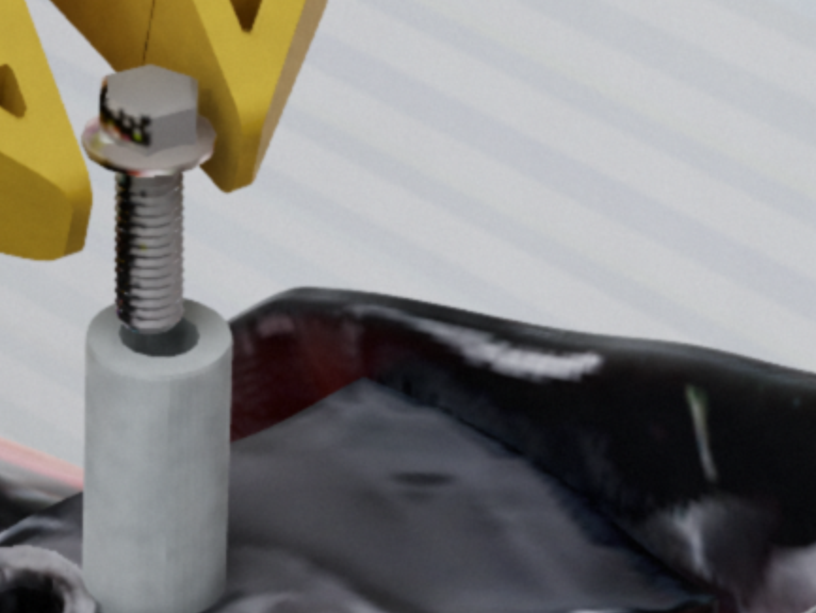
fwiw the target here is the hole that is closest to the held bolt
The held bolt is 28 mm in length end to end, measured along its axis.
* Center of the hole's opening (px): x=159, y=334

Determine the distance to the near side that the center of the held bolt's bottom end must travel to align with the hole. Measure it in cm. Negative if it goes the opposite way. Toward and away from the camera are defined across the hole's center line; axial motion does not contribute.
0.0

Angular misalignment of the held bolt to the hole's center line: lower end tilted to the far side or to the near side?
Near side
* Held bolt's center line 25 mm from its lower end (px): x=146, y=109

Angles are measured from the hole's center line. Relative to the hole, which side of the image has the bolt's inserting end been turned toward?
Right
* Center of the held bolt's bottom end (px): x=149, y=320

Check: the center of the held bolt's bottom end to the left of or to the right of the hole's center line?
Left
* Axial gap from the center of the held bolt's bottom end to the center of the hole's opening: 0.2 cm
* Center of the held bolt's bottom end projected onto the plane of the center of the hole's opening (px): x=149, y=336
